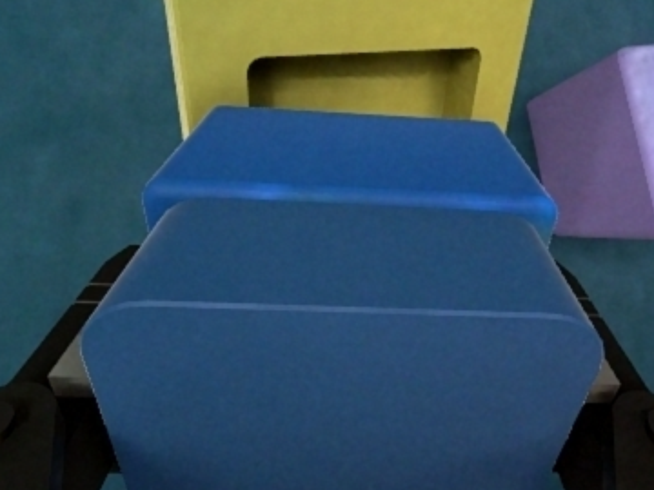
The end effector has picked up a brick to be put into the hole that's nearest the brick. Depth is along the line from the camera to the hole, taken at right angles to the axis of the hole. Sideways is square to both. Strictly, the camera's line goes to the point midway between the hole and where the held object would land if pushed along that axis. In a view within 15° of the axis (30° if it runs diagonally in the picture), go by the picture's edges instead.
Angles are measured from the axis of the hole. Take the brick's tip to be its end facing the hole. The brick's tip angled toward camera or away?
away

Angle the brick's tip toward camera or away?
toward

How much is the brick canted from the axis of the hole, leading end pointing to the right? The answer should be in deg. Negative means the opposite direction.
+21

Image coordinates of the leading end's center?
(350, 232)

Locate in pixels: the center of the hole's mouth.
(372, 169)

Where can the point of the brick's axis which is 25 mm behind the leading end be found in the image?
(348, 311)

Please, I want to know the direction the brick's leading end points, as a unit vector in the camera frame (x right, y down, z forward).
[-0.03, -0.45, 0.89]

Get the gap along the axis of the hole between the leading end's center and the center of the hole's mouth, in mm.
14.9

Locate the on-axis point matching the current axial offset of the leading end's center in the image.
(399, 195)

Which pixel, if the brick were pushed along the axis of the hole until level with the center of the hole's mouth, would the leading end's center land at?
(328, 203)
